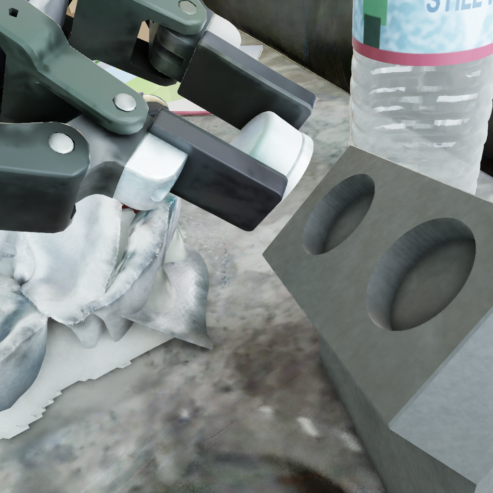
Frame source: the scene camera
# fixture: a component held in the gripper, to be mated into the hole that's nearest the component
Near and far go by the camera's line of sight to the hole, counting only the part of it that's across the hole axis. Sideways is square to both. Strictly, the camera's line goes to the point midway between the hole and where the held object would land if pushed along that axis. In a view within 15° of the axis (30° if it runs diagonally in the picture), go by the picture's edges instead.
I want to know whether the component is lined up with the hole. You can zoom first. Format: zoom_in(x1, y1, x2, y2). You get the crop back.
zoom_in(200, 80, 420, 300)
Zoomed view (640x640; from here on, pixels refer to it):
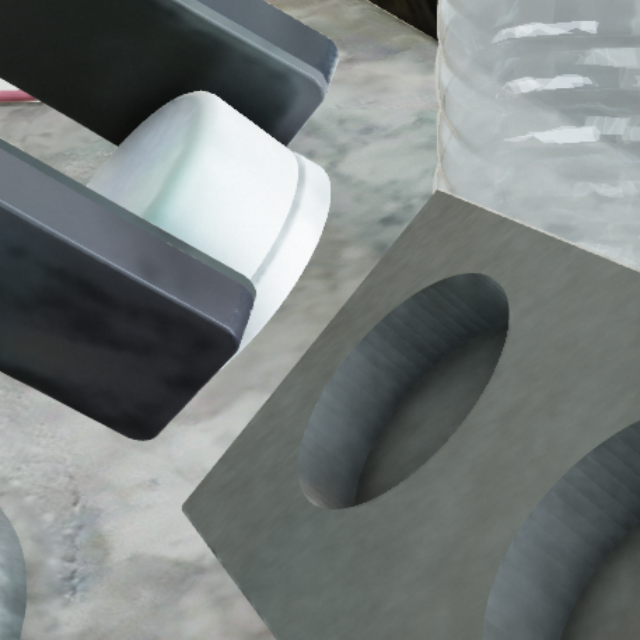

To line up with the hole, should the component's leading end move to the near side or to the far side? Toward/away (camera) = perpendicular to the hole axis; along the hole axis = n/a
Near side

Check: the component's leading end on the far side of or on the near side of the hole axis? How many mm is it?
2 mm to the far side

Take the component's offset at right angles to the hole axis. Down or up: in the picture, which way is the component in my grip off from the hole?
down

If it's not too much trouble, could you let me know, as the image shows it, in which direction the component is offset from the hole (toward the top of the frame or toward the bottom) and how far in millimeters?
Toward the bottom of the frame, 2 mm
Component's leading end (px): (230, 282)
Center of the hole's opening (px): (398, 389)
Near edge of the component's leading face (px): (272, 318)
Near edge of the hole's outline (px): (454, 433)
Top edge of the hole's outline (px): (491, 277)
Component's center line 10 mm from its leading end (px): (155, 224)
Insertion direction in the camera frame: [0.75, 0.54, 0.38]
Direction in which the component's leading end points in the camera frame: [0.76, 0.53, 0.38]
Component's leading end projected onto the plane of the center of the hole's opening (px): (376, 401)
